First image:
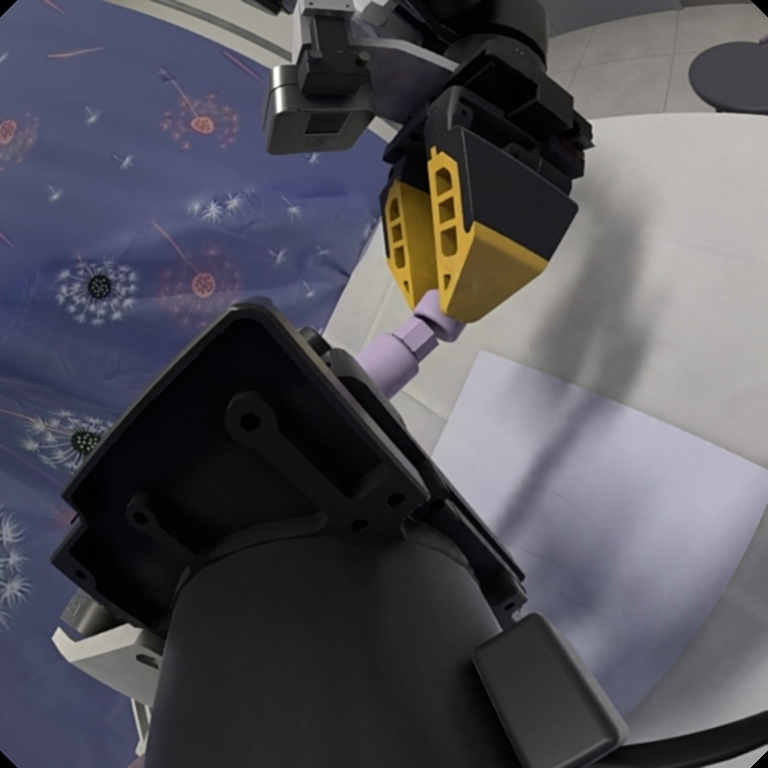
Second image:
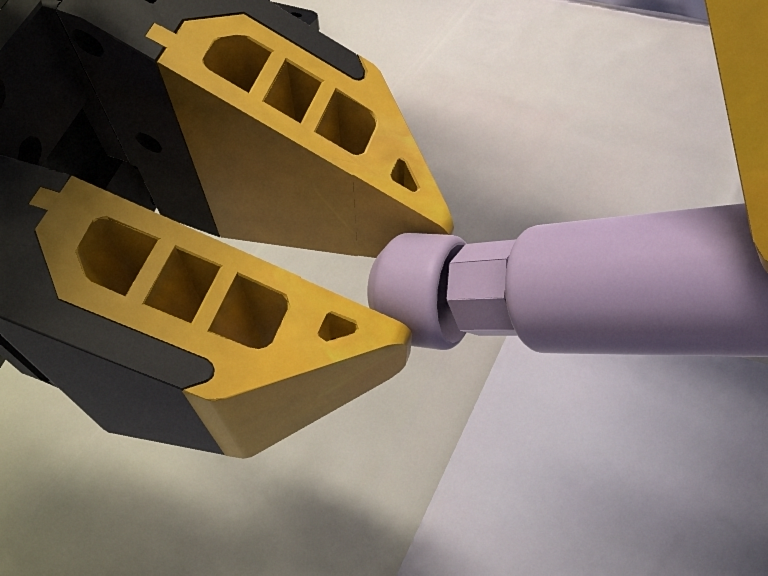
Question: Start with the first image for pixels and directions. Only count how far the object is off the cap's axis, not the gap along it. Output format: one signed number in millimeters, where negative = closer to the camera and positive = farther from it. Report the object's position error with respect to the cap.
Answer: -1
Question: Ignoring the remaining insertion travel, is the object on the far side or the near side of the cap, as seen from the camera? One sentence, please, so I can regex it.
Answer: It is on the near side.
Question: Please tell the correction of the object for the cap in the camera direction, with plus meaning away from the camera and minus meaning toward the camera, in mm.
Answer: +1 mm
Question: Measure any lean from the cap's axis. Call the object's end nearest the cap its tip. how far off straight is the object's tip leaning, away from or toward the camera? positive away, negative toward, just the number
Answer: +5.2°
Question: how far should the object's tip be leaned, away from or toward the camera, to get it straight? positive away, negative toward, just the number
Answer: -5.2°
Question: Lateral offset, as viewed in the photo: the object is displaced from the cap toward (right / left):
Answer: Left
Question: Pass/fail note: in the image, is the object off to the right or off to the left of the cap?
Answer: Off to the left
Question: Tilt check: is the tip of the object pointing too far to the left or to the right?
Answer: right
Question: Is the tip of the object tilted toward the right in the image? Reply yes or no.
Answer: yes
